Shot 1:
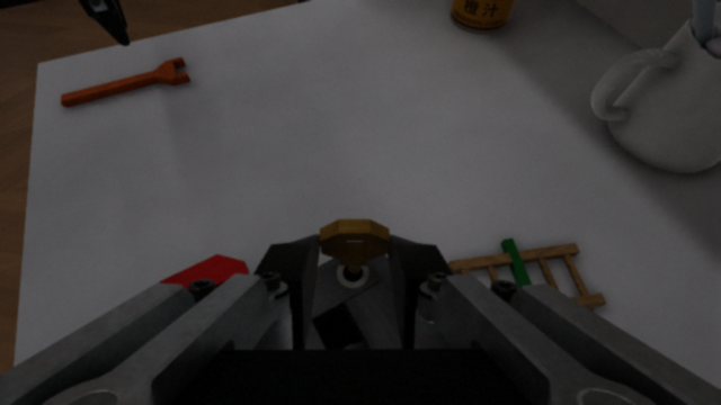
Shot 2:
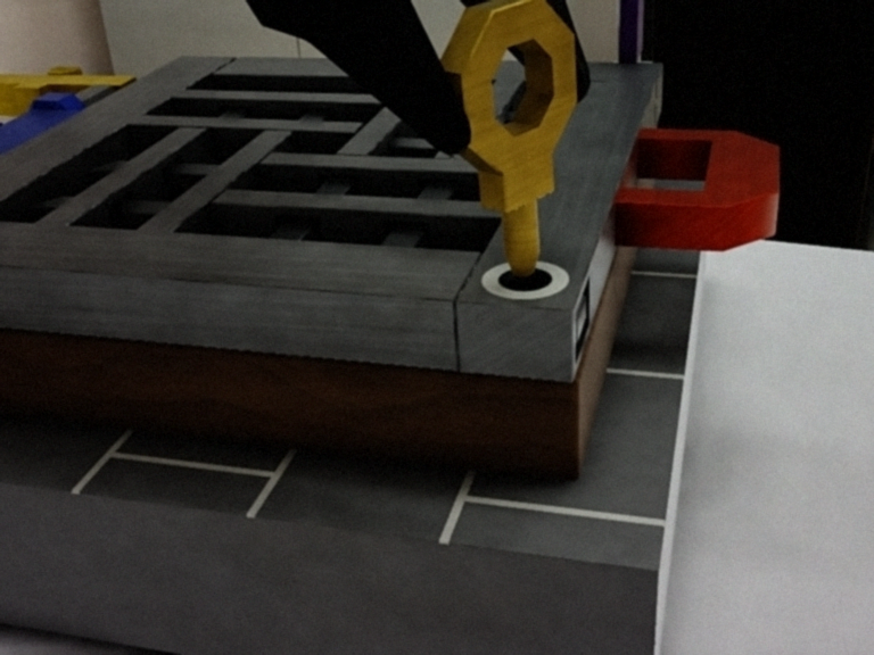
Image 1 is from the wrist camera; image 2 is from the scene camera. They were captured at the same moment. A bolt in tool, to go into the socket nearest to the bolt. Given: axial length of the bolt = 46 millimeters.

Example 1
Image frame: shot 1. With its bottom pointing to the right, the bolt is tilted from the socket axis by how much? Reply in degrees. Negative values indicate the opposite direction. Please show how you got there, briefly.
Bottom at [354, 270]
30 mm back along its center line: [354, 243]
If it were straight, that would be at [353, 240]
The difference has a component of 1.3 px to the right
At about 2.55 px/mm, that's 1.3 / 2.55 = 0.5 mm
Its top leans asin(0.5 / 30) = 1° that way, so its bottom points to the left
So: -1
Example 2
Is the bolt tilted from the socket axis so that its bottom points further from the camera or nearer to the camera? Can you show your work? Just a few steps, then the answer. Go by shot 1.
Bottom at [354, 270]
30 mm back along its center line: [354, 243]
If it were straight, that would be at [353, 240]
The difference has a component of 3.3 px nearer to the camera
At about 2.29 px/mm, that's 3.3 / 2.29 = 1.4 mm
Its top leans asin(1.4 / 30) = 3° that way, so its bottom points further from the camera
So: Further
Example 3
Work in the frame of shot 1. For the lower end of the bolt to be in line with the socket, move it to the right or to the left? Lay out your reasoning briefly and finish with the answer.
Bottom at [354, 270], socket at [352, 272]
Gap along the axis ≈ 1.6 mm
Pushed straight in, it lands at [354, 271]
Its miss has a component of 1.8 px to the right
Scale that way ≈ 2.15 px/mm
Offset = 1.8 / 2.15 = 0.8 mm
So: Left
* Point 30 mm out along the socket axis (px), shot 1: [351, 243]
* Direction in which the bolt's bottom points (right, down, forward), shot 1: [-0.01, 0.50, 0.86]
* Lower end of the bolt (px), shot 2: [523, 273]
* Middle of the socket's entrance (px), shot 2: [525, 279]
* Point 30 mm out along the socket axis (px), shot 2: [521, 110]
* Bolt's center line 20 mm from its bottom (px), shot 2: [515, 162]
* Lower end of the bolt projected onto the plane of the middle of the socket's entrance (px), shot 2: [523, 281]
